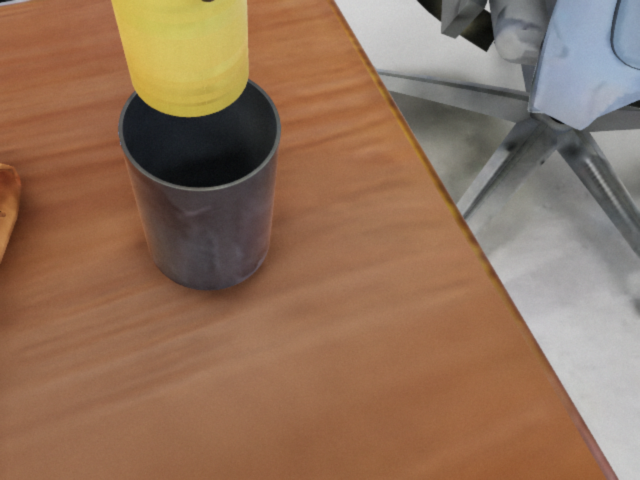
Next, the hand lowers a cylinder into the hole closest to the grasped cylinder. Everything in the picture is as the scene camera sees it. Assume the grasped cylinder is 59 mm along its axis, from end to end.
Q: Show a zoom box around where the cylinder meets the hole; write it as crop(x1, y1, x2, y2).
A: crop(60, 0, 400, 340)
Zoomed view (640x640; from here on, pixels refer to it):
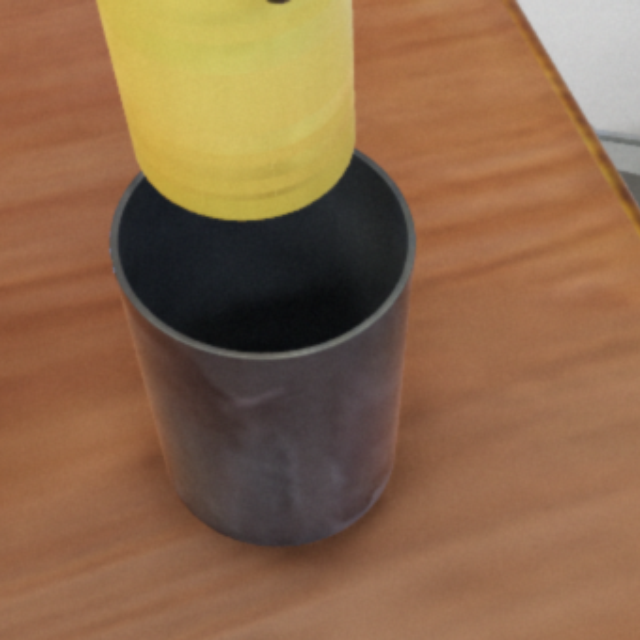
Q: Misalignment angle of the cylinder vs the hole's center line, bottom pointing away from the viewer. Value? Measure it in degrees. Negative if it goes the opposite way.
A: 1
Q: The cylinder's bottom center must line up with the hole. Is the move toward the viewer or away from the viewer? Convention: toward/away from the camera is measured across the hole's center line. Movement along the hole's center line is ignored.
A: Toward
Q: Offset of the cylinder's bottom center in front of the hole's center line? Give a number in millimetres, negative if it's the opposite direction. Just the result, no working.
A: -4.3
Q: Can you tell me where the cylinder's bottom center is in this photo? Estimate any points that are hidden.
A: (245, 136)
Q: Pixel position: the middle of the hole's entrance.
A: (265, 234)
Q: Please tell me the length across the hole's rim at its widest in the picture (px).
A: 289
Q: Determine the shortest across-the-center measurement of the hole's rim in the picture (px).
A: 222
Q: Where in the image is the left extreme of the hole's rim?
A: (117, 242)
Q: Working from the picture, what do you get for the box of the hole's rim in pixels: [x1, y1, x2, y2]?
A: [118, 130, 407, 353]
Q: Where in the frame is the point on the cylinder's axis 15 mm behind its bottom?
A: (234, 51)
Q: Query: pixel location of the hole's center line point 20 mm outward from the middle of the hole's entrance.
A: (257, 135)
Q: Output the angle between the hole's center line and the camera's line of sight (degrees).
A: 40
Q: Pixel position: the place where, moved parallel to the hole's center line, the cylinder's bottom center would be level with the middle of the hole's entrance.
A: (252, 212)
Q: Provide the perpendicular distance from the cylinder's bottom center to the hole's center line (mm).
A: 4.6
